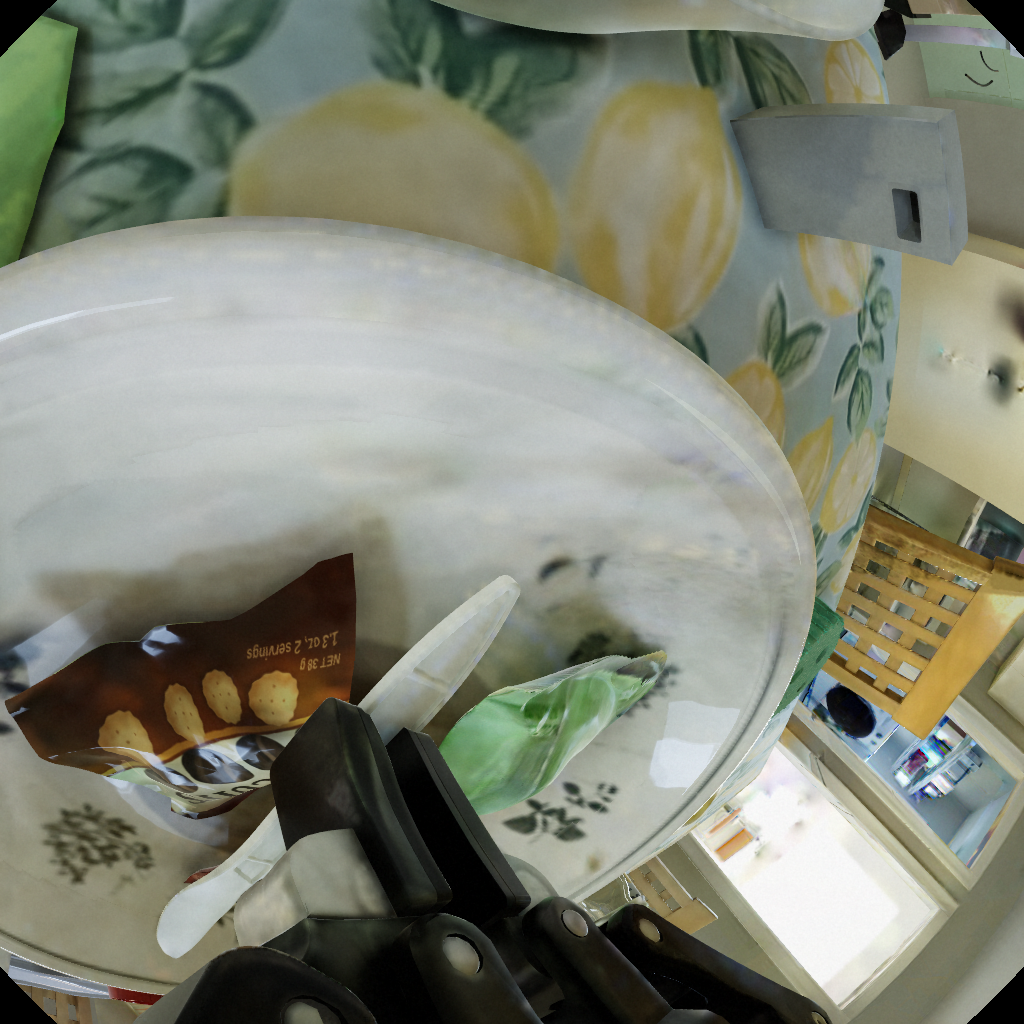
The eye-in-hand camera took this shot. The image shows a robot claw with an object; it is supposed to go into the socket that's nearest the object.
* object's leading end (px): (514, 580)
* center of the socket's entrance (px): (907, 215)
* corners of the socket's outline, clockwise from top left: (891, 187), (916, 191), (921, 243), (897, 238)
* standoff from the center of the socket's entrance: 143.0 mm
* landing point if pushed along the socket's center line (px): (907, 215)

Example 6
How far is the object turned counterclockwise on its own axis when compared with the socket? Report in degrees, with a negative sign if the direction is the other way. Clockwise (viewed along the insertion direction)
5

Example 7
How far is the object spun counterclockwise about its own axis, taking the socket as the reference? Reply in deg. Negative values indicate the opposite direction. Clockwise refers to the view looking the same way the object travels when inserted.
5

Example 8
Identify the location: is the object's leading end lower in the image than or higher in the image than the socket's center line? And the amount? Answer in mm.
0.3 mm higher

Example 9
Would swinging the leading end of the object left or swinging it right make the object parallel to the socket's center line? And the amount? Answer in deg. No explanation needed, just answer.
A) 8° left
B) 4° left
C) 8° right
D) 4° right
C
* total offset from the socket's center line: 0.3 mm
